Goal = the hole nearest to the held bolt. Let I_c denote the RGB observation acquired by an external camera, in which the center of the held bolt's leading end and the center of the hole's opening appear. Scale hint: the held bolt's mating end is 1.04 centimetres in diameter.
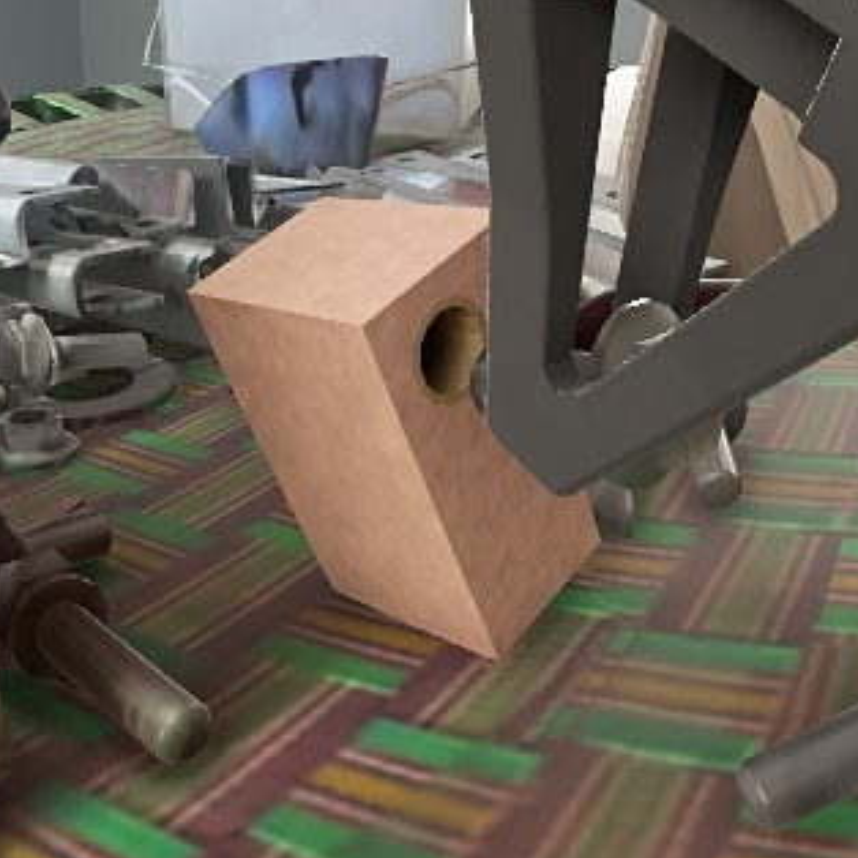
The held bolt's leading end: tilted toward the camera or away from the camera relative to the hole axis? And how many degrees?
Away, 2 degrees

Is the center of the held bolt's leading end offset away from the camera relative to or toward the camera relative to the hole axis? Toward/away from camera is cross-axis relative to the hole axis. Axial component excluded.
Away

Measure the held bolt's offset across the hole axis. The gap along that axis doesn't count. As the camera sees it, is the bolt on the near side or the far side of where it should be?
the far side

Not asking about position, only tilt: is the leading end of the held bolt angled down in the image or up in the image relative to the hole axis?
Down
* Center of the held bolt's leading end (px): (487, 380)
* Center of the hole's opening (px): (452, 351)
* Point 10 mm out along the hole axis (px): (506, 362)
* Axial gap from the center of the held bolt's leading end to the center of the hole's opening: 1.5 mm
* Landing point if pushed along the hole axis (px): (479, 378)
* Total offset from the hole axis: 7.7 mm
